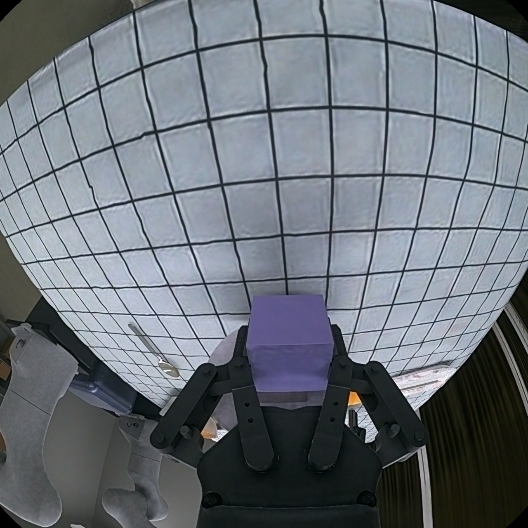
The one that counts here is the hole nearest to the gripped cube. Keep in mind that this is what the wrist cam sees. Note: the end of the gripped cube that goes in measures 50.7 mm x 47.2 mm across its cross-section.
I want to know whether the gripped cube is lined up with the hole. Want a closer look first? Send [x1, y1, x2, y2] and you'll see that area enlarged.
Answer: [210, 260, 390, 440]
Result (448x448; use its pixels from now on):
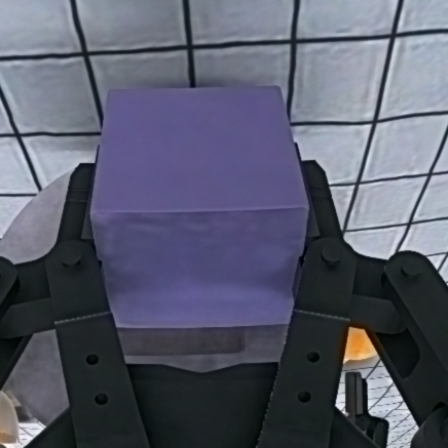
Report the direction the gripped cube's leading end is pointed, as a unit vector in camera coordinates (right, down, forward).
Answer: [0.06, 0.88, 0.47]
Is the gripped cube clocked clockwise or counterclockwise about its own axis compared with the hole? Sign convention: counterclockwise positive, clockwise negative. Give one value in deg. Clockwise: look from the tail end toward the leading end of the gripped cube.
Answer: 0.5
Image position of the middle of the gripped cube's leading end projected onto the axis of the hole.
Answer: x=153, y=266
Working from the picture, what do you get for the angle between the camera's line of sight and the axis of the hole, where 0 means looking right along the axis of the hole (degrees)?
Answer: 25.4 degrees
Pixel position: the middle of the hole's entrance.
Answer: x=157, y=283
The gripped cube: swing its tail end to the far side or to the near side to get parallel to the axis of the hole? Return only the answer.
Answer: near side
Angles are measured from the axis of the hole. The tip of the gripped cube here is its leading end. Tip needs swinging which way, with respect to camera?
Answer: Away from the camera.
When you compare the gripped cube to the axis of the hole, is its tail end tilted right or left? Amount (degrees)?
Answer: right, 5.3 degrees
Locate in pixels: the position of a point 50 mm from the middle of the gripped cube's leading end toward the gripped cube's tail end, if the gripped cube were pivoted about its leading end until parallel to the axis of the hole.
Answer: x=188, y=171
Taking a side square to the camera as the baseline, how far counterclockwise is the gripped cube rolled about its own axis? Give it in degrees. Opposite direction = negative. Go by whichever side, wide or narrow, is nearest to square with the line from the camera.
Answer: 2.3
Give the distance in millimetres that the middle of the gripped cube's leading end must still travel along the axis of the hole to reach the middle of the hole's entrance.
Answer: 12.3 mm
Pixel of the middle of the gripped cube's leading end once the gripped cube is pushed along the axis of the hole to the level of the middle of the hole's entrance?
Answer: x=200, y=281
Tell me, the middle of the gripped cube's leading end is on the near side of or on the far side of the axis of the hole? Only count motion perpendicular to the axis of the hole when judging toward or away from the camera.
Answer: near side
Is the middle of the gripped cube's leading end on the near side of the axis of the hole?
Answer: yes
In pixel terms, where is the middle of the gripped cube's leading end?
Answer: x=199, y=264
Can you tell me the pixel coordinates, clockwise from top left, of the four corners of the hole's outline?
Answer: x=82, y=220, x=237, y=214, x=245, y=352, x=68, y=354
